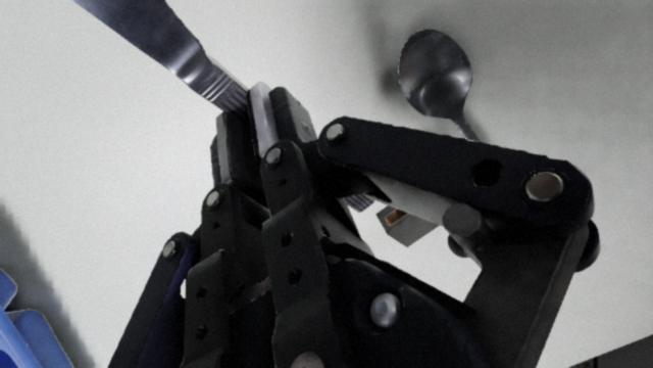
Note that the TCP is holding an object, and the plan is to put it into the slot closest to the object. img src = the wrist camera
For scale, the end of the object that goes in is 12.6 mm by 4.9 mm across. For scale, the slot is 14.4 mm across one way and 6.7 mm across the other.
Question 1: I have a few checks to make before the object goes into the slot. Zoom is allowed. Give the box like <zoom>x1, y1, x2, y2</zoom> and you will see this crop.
<zoom>310, 160, 420, 270</zoom>
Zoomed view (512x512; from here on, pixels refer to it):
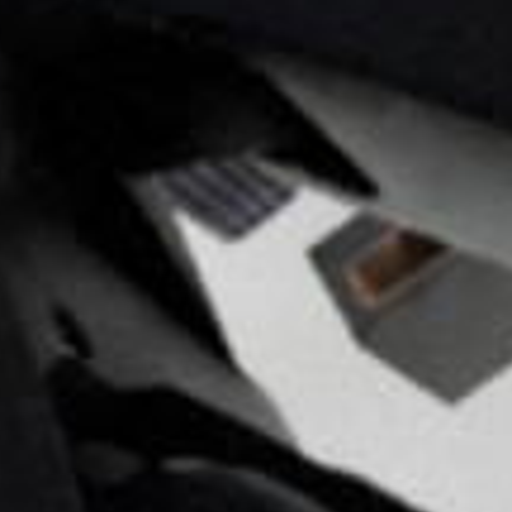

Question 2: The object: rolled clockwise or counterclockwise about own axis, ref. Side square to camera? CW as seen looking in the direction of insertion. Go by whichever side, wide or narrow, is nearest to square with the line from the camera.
clockwise

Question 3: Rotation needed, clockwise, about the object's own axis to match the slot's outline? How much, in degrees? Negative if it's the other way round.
+1

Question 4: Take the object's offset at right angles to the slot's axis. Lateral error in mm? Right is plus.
-5 mm

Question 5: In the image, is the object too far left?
Yes

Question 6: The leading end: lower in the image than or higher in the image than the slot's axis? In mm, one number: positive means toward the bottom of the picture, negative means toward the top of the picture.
+3

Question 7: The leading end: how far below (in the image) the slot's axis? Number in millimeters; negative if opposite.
+3
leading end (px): [260, 206]
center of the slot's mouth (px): [403, 254]
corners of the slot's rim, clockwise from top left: [349, 266], [435, 203], [459, 241], [372, 304]
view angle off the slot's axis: 30°
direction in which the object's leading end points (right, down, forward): [0.53, 0.40, 0.75]
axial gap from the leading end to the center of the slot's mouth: 32 mm
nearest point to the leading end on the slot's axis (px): [299, 170]
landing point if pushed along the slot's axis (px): [368, 286]
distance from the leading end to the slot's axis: 6 mm
